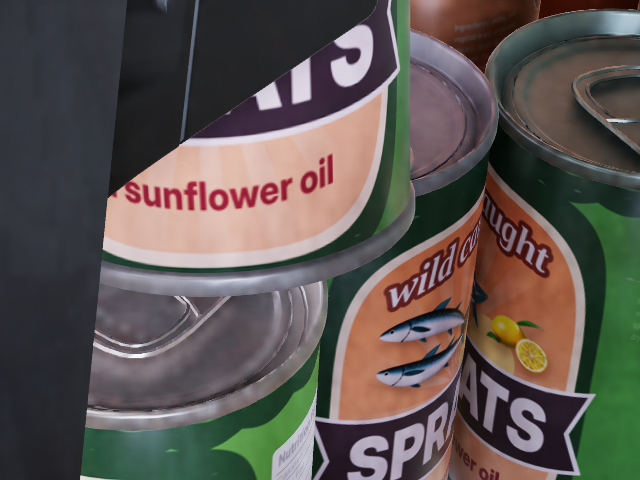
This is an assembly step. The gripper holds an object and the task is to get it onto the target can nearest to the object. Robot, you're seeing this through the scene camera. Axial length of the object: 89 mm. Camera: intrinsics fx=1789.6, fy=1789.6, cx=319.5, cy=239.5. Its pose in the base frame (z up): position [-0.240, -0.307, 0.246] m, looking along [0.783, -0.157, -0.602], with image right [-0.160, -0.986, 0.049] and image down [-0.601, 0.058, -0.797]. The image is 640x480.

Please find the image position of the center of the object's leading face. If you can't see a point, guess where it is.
[222, 212]

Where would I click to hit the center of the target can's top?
[136, 285]

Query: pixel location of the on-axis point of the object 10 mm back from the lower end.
[219, 145]

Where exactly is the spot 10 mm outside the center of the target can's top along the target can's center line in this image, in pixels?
[136, 227]

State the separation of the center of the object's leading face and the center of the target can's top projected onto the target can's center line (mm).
8.8

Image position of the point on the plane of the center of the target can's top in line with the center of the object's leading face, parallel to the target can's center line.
[221, 262]

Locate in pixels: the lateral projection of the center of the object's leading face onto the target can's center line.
[136, 234]

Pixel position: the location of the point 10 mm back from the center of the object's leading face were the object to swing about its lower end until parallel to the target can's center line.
[224, 152]

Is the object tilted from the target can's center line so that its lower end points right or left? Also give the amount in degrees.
3 degrees right

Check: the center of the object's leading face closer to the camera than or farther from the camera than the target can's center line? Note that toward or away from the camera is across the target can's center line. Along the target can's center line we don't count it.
Farther

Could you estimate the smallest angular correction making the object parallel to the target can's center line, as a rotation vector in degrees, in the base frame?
[2, -13, 0]

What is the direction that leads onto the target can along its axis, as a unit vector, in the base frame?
[0.00, 0.00, -1.00]

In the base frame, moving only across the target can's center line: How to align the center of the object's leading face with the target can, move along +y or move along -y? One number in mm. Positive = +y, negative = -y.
12.3

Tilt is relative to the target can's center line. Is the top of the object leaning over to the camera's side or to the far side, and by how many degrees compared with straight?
To the far side, 12 degrees.

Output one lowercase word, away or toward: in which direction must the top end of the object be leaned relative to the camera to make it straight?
toward

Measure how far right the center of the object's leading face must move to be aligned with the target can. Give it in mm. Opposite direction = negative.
-11.9

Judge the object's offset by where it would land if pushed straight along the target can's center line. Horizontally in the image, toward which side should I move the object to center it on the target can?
The left.

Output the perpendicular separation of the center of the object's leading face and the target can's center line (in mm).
13.0
